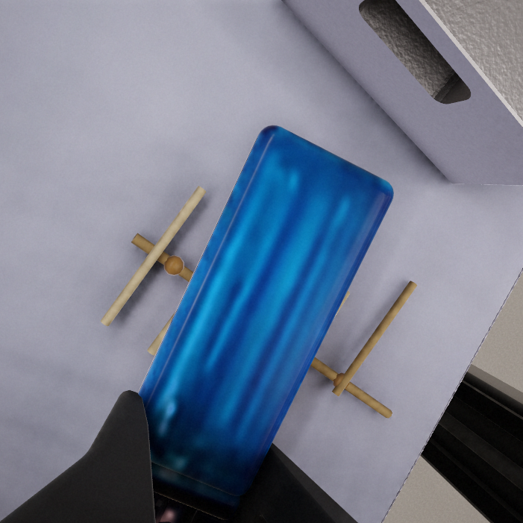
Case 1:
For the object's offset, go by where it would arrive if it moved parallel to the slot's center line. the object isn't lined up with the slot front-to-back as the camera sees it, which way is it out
forward, toward the camera

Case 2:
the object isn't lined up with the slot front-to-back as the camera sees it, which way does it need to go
back, away from the camera

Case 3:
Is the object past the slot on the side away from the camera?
No

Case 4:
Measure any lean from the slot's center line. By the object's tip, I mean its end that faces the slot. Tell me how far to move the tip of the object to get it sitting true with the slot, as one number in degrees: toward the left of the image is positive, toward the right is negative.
-14°

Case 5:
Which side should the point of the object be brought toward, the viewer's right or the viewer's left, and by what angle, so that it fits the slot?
The viewer's right, 14°

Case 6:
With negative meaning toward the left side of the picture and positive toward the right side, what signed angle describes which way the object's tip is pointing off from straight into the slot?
-14°

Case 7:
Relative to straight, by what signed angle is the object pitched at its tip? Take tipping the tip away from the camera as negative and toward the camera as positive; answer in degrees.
+2°
